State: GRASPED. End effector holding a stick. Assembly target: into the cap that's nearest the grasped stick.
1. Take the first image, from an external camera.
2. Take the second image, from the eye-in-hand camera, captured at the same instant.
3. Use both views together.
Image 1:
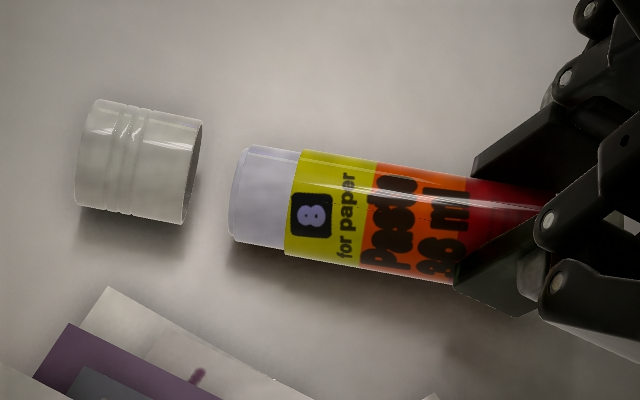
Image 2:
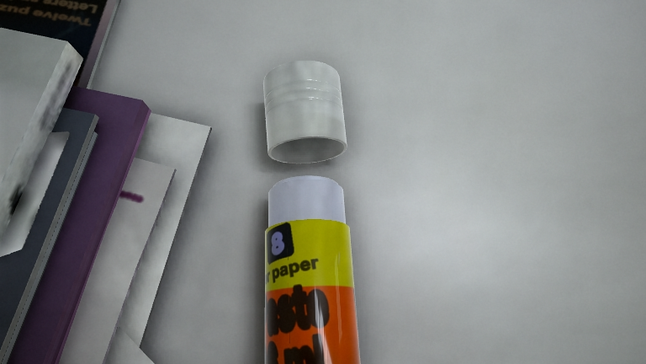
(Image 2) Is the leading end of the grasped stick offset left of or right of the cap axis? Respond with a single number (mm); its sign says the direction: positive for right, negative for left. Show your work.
Leading end at x=305, y=187, cap at x=307, y=151
Gap along the axis ≈ 13.0 mm
Pushed straight in, it lands at x=302, y=153
Its miss has a component of 5.1 px left
Scale that way ≈ 2.72 px/mm
Offset = 5.1 / 2.72 = 1.9 mm
So: -1.9
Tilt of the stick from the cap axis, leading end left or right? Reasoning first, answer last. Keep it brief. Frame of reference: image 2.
Leading end at x=305, y=187
50 mm back along its center line: x=311, y=336
If it were straight, that would be at x=318, y=334
The difference has a component of 6.5 px left
At about 3.11 px/mm, that's 6.5 / 3.11 = 2.1 mm
Its rear end leans asin(2.1 / 50) = 2° that way, so its leading end points right
So: right
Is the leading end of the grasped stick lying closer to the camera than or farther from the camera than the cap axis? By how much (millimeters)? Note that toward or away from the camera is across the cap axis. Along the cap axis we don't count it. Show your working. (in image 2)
Image 2: leading end at x=305, y=187, cap at x=307, y=151
Image 1: leading end at x=237, y=191, cap at x=192, y=172
Let g be the gap along the axis, d the offset away from image 2's camera, and s the offset to the right in image 2
s ≈ -1.9 mm
In image 2 it looks 12.9 mm out along the axis: 0.94 g + 0.33 d = 12.9
In image 1 it looks 2.6 mm across the axis (down is positive): 0.5 d - 0.87 s = 2.6
Solving: g = 13.1 mm, d = 1.9 mm
So: farther, 1.9 mm
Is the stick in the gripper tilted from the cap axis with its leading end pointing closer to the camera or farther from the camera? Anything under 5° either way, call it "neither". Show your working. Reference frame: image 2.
If it were straight, the stick would be seen about 76° from end-on
It's seen about 69° from end-on
Its rear end leans 76 - 69 = 7° closer to the camera, so its leading end points farther from the camera
So: farther
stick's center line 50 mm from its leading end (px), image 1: x=418, y=223
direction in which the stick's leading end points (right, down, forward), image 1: [-0.98, -0.17, 0.08]
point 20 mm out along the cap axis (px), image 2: x=312, y=205
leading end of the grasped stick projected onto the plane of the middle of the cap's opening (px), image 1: x=190, y=182
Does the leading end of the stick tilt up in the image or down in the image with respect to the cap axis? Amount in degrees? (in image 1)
down, 1°
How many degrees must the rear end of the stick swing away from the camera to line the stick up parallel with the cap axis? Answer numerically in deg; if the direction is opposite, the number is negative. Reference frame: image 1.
7
